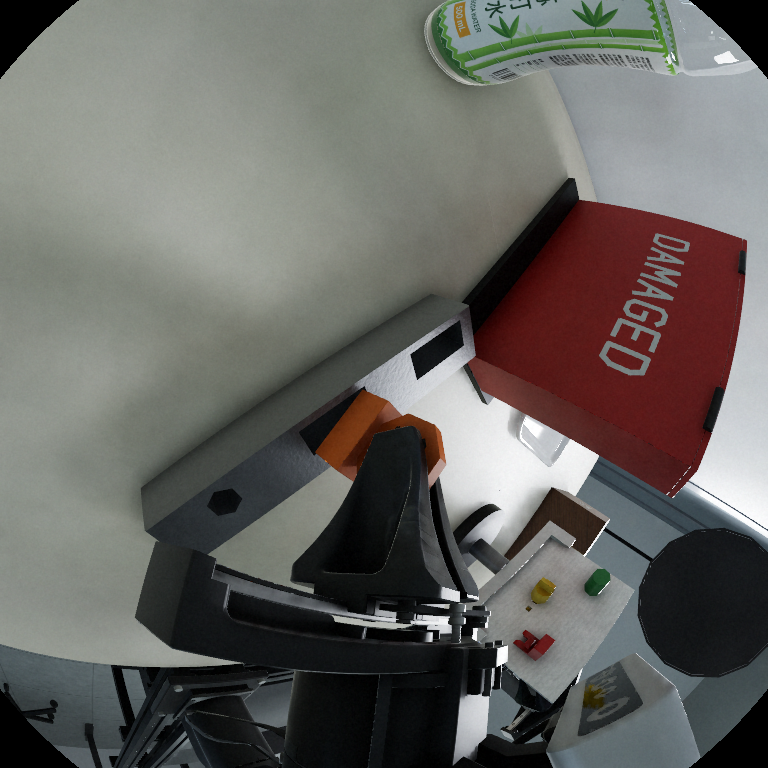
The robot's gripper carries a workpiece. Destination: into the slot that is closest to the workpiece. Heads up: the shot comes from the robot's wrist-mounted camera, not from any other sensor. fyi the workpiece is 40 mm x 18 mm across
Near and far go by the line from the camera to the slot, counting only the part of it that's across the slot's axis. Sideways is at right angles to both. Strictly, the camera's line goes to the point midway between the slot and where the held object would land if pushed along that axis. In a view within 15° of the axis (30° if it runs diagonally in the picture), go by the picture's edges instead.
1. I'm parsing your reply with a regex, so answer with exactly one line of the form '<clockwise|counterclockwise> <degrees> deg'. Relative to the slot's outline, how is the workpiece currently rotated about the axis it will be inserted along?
counterclockwise 16.5 deg

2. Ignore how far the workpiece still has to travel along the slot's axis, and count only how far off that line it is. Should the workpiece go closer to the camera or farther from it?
Closer

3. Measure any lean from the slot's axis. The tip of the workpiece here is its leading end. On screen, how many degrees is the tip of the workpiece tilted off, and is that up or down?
7.5°, down
